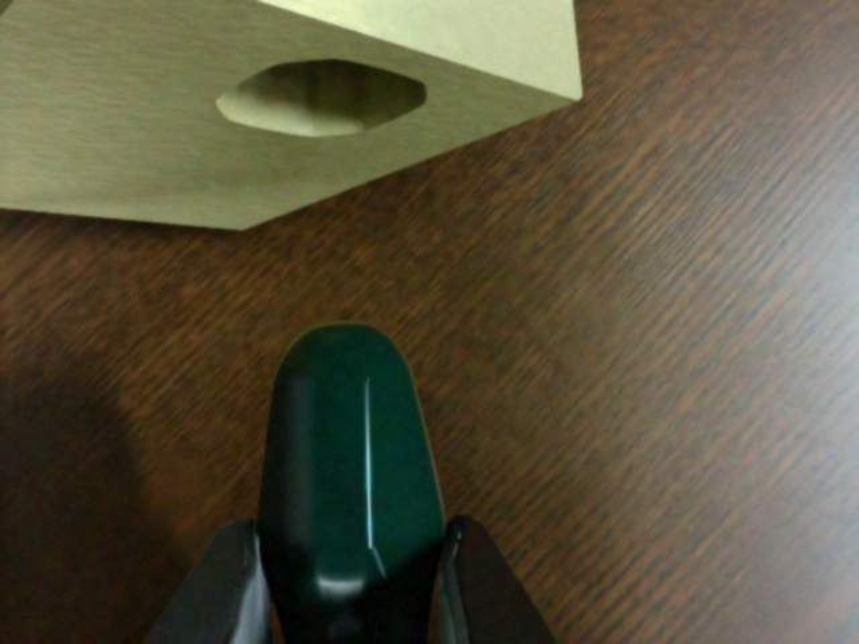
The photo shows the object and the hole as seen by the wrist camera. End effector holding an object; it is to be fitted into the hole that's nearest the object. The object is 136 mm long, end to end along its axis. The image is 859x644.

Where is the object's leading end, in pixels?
(340, 321)

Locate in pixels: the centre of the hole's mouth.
(323, 102)

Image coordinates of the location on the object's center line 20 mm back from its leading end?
(350, 501)

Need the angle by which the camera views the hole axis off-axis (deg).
69.5

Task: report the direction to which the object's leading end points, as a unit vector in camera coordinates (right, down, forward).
[-0.06, -1.00, 0.01]

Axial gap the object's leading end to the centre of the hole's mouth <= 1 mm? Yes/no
no

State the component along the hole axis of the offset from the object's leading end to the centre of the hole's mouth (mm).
23.4

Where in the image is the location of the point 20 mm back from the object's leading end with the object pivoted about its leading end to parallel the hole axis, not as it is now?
(354, 504)

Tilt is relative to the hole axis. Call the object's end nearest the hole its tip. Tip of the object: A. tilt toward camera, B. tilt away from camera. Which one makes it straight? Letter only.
B

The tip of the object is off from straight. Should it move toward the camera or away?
away

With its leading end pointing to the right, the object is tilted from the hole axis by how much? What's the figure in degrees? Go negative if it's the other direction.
+1.2

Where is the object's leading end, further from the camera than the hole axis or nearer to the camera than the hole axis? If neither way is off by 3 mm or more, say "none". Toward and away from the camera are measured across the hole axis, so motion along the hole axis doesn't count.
further

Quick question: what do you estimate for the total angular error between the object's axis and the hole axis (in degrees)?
5.2
